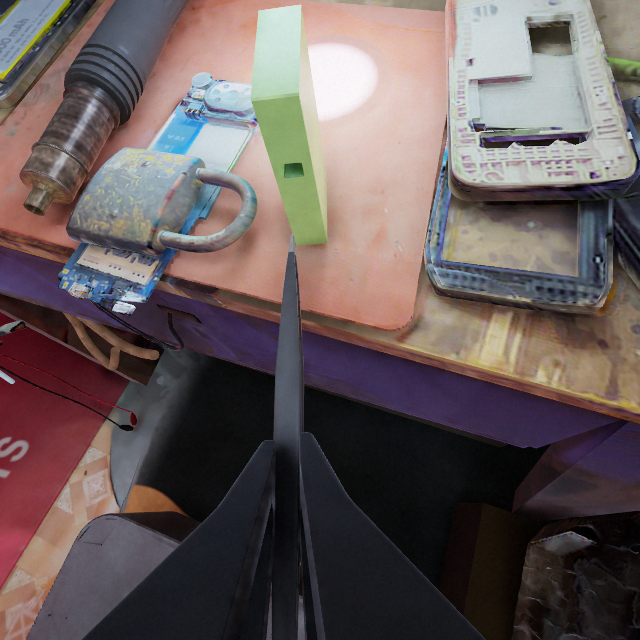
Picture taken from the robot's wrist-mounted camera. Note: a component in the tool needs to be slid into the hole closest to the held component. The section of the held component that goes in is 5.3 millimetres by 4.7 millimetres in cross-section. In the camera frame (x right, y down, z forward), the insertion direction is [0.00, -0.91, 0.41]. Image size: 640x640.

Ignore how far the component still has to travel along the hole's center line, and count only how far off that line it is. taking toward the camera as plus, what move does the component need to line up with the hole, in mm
+2.2 mm
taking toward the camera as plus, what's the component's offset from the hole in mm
-2.2 mm
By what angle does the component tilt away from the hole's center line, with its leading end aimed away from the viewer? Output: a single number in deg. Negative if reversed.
-5.0
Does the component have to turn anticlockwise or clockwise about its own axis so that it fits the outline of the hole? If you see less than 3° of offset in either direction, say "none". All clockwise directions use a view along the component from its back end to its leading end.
clockwise
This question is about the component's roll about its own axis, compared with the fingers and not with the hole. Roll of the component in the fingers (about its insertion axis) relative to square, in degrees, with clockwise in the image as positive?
-16.4°
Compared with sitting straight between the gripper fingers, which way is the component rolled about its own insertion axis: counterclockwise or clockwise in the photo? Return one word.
counterclockwise
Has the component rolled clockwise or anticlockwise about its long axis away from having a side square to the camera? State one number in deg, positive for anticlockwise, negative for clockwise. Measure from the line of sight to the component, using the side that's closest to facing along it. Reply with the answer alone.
+17.9
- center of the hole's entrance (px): (292, 170)
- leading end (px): (292, 234)
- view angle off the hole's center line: 46.2°
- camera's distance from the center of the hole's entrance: 14.9 cm
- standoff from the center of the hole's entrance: 24.5 mm
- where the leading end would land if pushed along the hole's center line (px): (294, 175)
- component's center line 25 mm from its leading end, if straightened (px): (290, 305)
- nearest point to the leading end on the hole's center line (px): (290, 230)
